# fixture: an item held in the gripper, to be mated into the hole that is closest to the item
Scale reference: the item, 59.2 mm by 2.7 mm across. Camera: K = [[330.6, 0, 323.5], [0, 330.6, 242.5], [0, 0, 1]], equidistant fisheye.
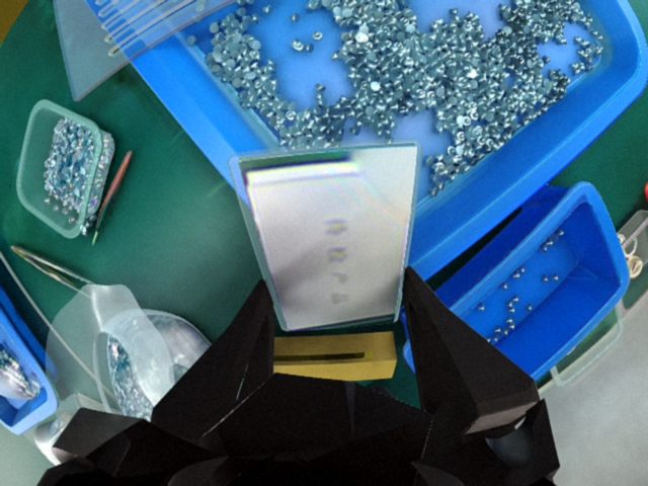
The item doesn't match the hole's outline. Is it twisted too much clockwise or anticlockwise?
anticlockwise

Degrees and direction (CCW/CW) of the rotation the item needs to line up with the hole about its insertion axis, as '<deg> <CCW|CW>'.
2 CW

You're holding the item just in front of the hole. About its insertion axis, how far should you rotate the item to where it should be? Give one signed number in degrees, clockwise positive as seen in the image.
+2°

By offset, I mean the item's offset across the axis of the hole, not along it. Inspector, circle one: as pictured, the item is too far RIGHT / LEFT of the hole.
Right

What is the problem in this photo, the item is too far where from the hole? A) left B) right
B

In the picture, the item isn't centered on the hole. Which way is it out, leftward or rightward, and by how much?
Rightward, 17.7 mm

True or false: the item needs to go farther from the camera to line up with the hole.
False

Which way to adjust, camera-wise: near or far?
Near.
